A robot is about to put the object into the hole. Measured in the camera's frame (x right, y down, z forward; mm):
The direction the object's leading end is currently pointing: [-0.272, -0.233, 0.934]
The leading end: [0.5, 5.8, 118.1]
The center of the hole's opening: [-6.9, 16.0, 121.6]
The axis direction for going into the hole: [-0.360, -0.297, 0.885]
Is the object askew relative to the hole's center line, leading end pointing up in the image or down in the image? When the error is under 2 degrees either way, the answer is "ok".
down
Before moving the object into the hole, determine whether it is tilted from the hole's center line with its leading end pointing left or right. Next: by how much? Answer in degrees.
5 degrees right
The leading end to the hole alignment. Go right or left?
left
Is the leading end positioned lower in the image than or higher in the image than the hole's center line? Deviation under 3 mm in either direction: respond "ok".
higher
